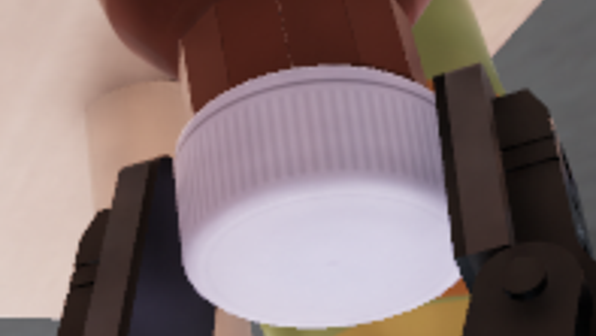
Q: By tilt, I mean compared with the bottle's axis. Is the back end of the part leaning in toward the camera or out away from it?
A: toward
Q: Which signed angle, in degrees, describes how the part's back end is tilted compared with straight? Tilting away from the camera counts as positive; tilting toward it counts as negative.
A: -5.0°
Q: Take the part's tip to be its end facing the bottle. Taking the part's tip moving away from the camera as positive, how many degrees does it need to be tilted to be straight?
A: -5.0°
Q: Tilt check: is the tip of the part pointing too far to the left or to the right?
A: right
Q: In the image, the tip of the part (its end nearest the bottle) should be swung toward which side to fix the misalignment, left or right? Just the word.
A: left
